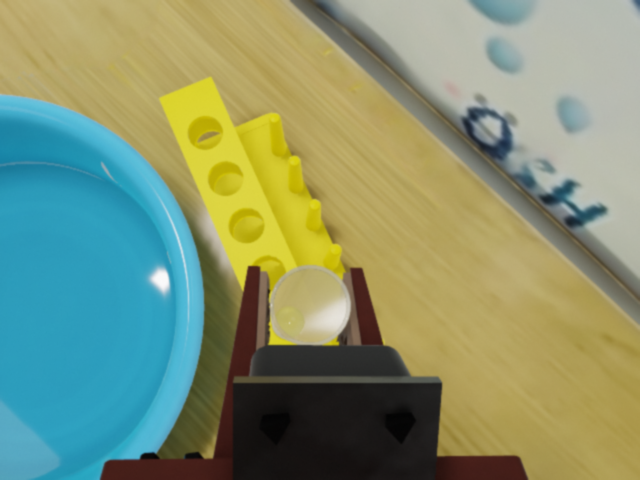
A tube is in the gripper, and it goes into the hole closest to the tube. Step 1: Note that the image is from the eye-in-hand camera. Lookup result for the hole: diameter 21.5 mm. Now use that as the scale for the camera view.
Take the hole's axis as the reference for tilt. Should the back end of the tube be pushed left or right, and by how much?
Left, 3.0°
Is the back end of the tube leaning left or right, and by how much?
Right, 3.0°
